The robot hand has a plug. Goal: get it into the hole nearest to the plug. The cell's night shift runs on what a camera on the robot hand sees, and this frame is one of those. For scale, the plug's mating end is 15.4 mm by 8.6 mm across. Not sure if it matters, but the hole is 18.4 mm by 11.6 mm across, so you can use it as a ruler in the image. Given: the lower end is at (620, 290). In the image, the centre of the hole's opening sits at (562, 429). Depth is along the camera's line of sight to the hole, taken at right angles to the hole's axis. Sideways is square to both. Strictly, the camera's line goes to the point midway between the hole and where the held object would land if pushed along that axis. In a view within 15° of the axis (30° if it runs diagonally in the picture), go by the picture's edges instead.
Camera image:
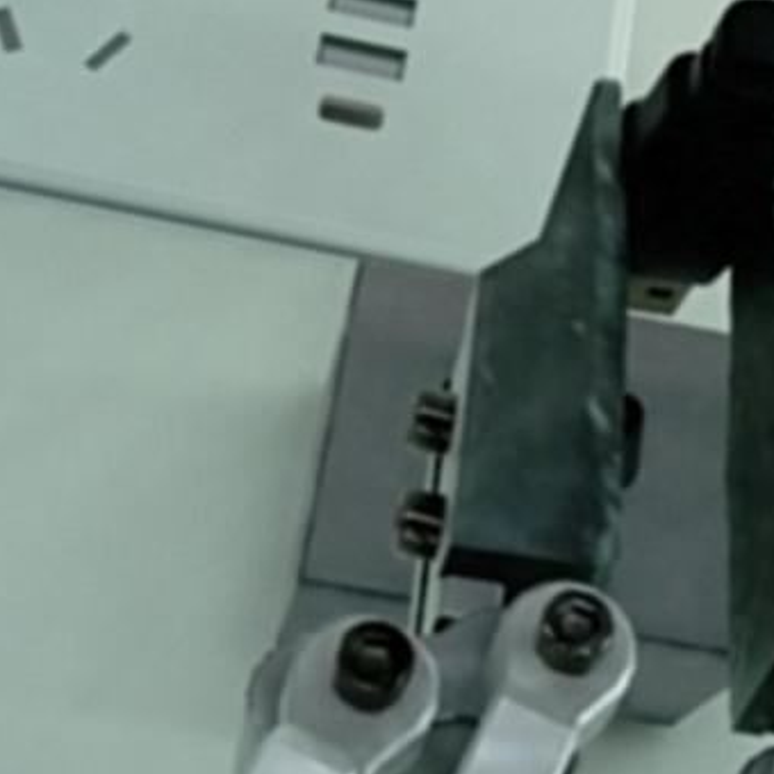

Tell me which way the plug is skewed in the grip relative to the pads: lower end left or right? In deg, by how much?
0 degrees
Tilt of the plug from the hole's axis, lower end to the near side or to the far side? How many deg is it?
0 degrees
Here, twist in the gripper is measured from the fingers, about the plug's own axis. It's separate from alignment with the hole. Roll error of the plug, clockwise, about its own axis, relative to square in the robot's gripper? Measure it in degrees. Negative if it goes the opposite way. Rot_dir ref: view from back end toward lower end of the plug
-2
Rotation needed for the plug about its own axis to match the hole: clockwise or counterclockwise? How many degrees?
Clockwise, 3 degrees
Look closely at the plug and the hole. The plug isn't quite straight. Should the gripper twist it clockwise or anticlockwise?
clockwise
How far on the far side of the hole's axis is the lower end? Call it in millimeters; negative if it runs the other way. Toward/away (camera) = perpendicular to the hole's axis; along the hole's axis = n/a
+9.7
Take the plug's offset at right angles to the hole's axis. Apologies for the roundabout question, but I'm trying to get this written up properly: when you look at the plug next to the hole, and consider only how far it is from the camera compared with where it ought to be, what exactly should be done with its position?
Move it closer to the camera
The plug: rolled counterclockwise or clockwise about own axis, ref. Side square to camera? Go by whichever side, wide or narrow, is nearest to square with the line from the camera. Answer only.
Counterclockwise
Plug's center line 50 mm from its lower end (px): (762, 56)
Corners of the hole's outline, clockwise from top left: (490, 367), (646, 397), (635, 492), (475, 463)
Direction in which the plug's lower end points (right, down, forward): [-0.23, 0.42, 0.88]
